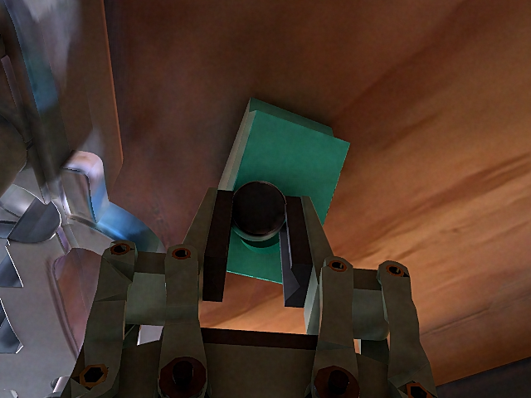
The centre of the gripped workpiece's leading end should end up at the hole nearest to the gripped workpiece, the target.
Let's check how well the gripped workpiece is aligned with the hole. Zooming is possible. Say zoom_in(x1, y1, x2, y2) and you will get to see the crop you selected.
zoom_in(200, 130, 340, 270)
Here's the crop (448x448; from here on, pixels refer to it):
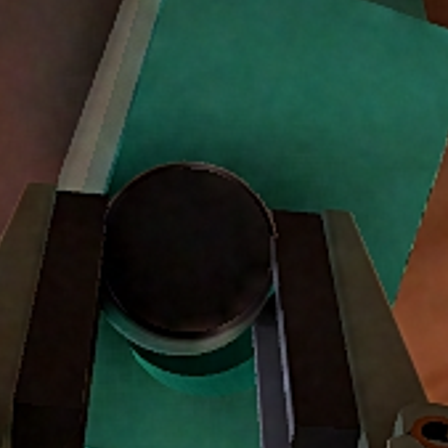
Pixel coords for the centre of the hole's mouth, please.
(217, 302)
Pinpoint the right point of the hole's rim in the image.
(311, 296)
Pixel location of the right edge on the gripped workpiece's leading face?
(274, 256)
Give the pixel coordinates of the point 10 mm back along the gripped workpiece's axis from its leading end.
(185, 255)
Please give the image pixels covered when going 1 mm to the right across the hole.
6.0
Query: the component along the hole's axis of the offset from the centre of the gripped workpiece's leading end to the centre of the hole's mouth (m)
0.0071 m
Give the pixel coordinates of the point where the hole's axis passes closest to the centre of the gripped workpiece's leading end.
(228, 312)
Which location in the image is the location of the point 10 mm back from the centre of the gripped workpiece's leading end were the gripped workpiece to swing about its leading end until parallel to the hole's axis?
(195, 275)
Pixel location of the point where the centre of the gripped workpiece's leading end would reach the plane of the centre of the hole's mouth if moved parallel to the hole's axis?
(172, 253)
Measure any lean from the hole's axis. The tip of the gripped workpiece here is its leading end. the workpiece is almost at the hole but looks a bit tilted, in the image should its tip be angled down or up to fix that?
its tip should be angled up.
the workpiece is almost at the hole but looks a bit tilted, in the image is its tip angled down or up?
its tip is angled down.
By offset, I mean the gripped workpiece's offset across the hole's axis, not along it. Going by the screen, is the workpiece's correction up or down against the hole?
The correction is down on the screen.
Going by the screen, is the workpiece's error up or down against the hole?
The error is up on the screen.
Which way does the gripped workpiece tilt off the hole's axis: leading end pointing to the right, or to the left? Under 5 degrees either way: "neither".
right
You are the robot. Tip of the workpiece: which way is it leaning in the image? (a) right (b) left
a
